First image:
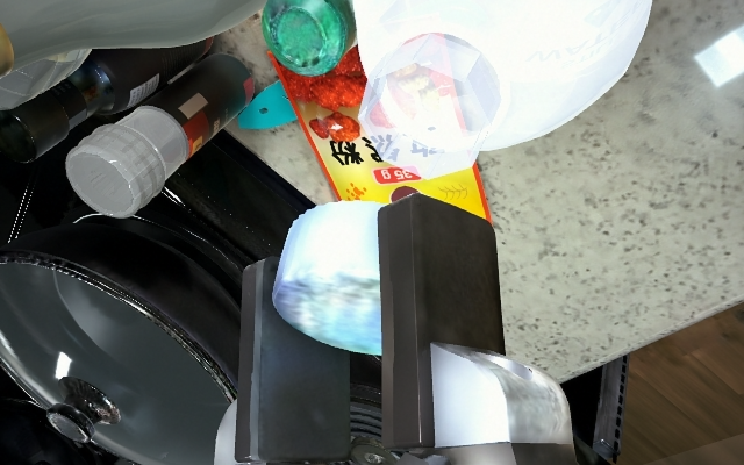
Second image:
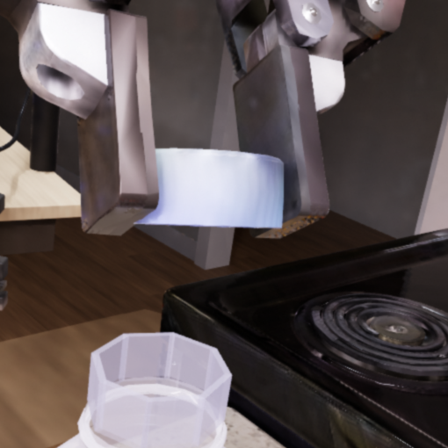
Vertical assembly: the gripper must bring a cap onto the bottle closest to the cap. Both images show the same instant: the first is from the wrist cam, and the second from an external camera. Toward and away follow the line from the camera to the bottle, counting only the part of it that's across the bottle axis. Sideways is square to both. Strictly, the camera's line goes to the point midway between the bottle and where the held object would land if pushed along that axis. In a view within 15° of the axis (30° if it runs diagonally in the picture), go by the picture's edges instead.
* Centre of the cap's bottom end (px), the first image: (375, 251)
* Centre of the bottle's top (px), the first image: (421, 121)
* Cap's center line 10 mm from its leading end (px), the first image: (365, 298)
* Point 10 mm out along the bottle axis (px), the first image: (405, 146)
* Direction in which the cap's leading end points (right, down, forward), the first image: [0.17, -0.82, 0.54]
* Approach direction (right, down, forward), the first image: [0.35, -0.60, 0.72]
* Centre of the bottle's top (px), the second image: (161, 363)
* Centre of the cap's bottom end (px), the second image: (200, 225)
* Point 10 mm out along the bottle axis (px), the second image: (167, 318)
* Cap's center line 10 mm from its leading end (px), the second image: (202, 176)
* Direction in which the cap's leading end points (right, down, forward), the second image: [-0.04, 1.00, 0.04]
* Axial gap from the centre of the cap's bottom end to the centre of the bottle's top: 2.48 cm
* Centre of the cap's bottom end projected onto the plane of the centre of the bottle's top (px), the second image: (186, 333)
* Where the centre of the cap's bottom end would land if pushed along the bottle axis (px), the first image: (415, 179)
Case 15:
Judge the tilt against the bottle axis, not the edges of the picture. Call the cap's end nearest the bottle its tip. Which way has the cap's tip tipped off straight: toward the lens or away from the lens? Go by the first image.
Toward the lens, by 11.7°.
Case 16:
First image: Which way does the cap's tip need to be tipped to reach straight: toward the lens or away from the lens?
Away from the lens, by 11.7°.
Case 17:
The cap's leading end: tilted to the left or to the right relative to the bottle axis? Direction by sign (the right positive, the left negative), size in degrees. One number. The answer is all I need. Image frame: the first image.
-15.7
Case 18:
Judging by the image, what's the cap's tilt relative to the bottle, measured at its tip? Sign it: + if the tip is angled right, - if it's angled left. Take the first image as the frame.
-15.7°
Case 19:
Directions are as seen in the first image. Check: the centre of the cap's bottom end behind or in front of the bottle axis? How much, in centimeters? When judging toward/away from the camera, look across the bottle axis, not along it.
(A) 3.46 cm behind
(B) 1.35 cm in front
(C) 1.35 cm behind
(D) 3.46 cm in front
C
